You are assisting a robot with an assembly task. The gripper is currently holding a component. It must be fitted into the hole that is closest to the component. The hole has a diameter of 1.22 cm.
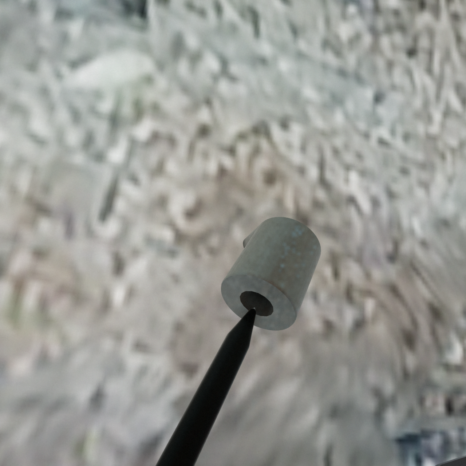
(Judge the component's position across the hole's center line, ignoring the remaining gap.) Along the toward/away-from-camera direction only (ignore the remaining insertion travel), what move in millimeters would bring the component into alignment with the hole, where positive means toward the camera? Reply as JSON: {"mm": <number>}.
{"mm": -2}
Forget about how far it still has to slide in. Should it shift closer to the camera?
No
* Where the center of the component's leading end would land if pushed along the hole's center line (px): [257, 301]
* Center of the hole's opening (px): [256, 303]
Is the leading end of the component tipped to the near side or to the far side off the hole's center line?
Far side
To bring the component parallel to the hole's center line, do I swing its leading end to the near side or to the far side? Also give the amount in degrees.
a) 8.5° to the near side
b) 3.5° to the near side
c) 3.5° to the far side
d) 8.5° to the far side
b
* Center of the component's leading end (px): [254, 307]
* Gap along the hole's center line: 2 mm
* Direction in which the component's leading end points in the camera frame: [0.42, -0.56, 0.71]
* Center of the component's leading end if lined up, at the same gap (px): [253, 309]
